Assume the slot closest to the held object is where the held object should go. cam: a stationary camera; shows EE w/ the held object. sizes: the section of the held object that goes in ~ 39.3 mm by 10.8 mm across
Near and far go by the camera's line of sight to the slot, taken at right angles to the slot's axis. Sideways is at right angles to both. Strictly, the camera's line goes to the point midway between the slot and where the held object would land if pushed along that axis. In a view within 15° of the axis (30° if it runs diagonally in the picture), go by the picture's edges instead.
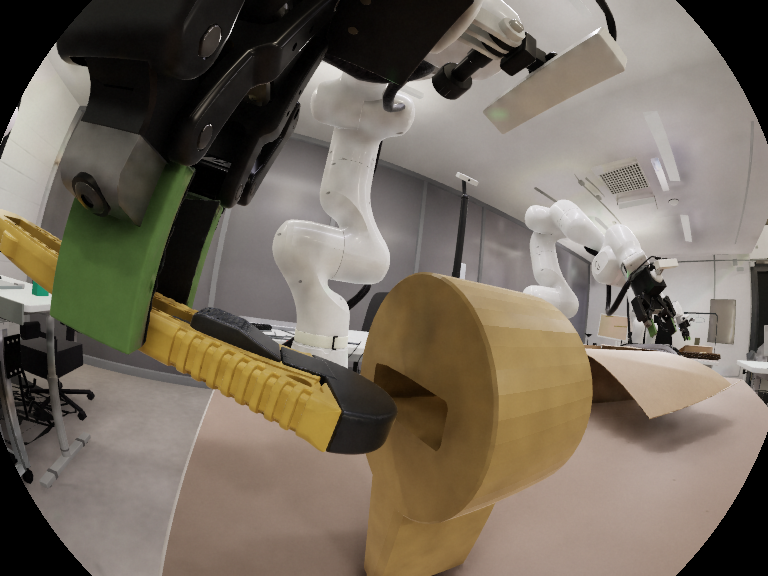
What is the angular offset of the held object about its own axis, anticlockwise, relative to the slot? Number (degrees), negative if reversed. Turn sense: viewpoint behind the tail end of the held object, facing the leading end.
-4
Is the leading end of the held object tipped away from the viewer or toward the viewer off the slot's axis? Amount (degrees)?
5° away
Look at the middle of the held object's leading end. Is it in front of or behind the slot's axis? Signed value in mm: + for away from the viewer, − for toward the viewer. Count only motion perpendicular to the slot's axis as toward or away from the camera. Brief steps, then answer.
Leading end at (384, 409), slot at (401, 398)
Gap along the axis ≈ 6.6 mm
Pushed straight in, it lands at (406, 409)
Its miss has a component of 4.8 px toward the viewer
Scale that way ≈ 1.71 px/mm
Offset = 4.8 / 1.71 = 2.8 mm
=> -2.8
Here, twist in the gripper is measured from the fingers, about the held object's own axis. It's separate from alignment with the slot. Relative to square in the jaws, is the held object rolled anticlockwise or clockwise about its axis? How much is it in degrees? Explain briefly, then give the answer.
Across its leading end, its midline runs from (377, 425) to (391, 393)
Square in the fingers, that would run from (377, 425) to (391, 394)
So it's rolled about 2° anticlockwise
=> 2° anticlockwise
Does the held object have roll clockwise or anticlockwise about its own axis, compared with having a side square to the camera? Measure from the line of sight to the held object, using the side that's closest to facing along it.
Clockwise
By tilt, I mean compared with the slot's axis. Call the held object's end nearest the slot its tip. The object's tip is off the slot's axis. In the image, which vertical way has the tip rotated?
Down
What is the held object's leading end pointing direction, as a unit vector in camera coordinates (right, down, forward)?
[0.85, 0.38, 0.36]
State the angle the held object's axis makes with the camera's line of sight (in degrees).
61
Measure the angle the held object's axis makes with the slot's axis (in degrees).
14
